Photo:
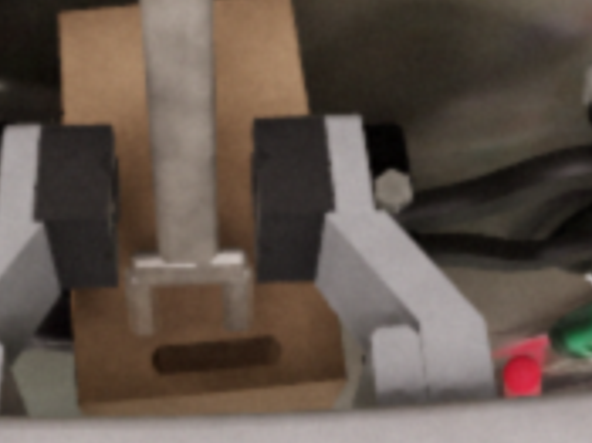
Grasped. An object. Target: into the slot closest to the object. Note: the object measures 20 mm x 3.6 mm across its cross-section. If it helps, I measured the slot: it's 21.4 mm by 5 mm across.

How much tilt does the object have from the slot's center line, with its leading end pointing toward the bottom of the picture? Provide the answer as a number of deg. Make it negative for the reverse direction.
22.5

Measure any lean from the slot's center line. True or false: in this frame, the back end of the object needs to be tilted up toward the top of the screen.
False

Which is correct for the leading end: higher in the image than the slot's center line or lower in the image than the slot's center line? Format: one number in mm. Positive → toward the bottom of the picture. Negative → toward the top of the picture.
-4.1

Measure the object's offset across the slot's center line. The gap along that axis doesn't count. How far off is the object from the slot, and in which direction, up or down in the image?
4.1 mm up
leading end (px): [191, 330]
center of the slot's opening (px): [216, 355]
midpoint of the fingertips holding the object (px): [183, 138]
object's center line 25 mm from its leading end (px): [187, 227]
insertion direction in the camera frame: [0.04, 0.46, 0.89]
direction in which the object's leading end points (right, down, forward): [0.04, 0.77, 0.64]
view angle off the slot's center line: 13.4 degrees
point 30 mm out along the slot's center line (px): [217, 304]
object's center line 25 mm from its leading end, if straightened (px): [188, 285]
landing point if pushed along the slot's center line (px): [191, 331]
